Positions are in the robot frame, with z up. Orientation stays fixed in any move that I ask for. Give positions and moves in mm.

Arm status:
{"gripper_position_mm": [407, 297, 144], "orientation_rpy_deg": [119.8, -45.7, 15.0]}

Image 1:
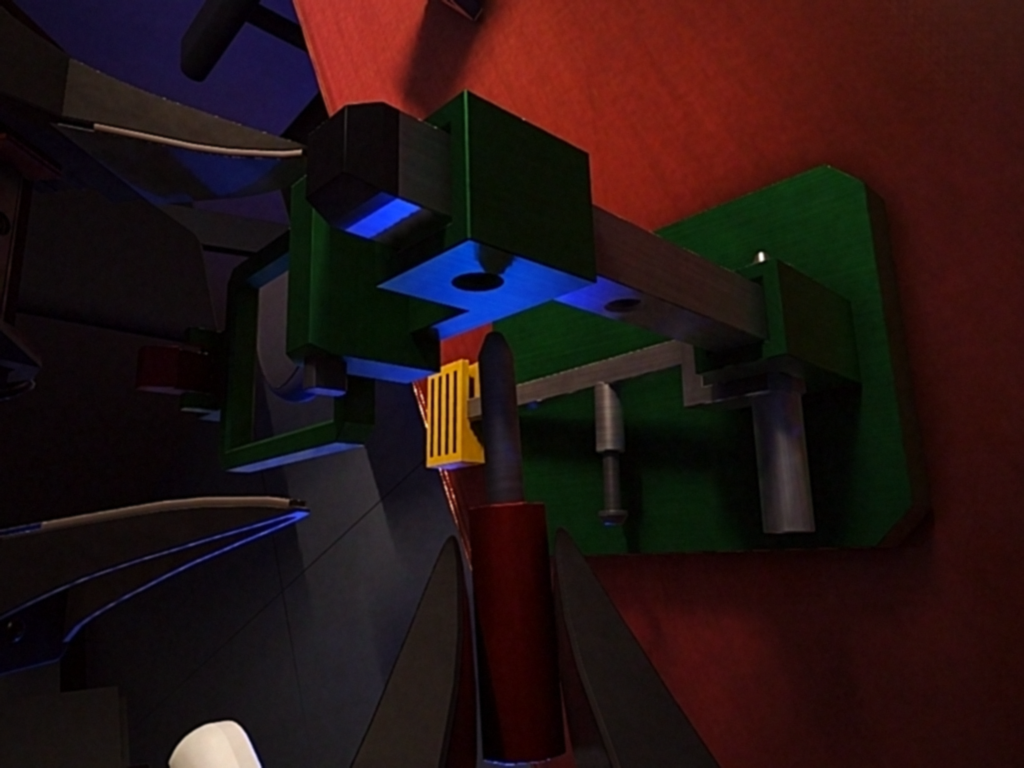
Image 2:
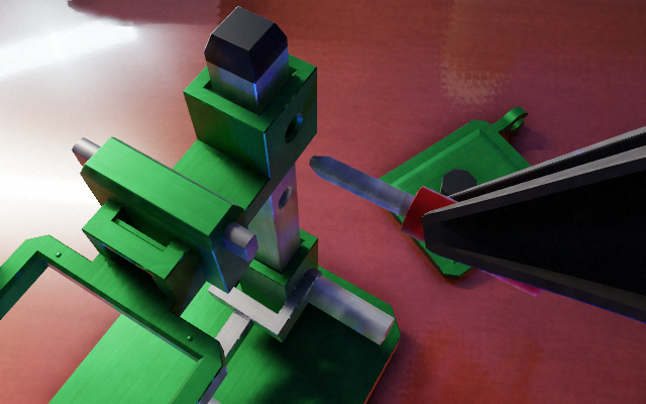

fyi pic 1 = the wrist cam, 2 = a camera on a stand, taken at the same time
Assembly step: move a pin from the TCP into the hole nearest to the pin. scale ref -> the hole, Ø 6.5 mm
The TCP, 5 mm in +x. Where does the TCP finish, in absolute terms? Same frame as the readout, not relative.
[412, 297, 144]
